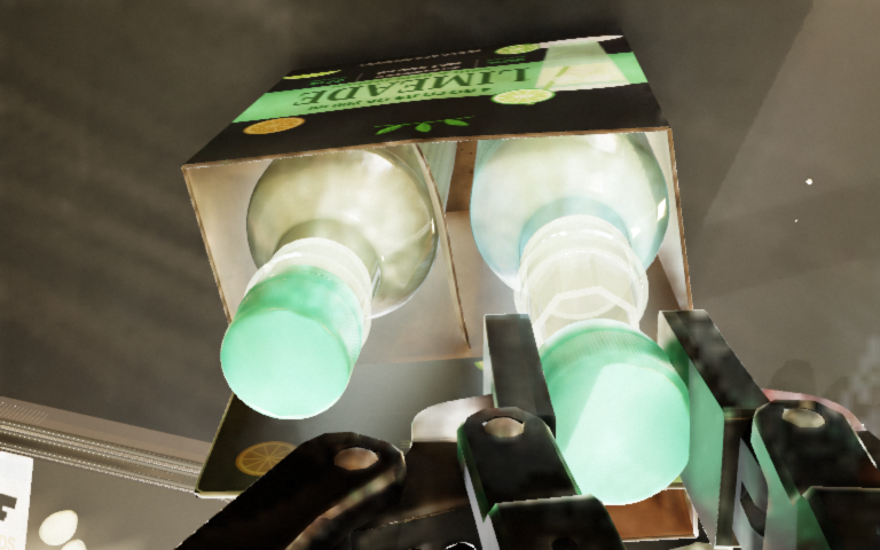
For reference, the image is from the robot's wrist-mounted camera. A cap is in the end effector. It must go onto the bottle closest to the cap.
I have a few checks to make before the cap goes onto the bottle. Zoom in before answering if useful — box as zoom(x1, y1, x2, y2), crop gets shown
zoom(480, 220, 760, 500)
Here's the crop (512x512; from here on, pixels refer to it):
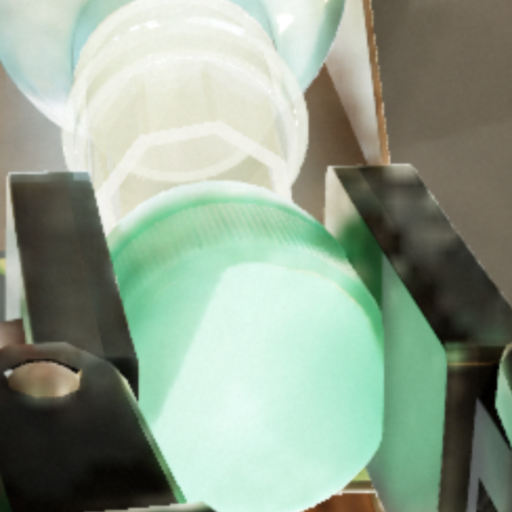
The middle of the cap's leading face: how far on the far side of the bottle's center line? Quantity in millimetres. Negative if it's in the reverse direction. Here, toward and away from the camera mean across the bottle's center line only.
2
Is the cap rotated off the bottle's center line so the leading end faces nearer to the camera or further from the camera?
further
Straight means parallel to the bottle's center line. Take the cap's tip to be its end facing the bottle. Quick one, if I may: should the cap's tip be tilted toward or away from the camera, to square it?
Toward
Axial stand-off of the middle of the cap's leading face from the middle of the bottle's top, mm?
16 mm
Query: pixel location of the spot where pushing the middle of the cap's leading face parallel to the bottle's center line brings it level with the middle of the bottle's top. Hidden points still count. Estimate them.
(201, 228)
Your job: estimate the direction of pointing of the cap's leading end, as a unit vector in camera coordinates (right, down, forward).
[-0.01, -0.23, 0.97]
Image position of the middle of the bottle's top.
(196, 212)
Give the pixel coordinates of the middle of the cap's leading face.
(213, 307)
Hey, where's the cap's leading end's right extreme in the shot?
(345, 285)
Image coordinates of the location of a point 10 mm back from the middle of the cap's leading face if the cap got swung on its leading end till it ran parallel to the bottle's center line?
(222, 364)
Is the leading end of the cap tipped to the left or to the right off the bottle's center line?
left
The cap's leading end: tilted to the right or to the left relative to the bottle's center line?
left
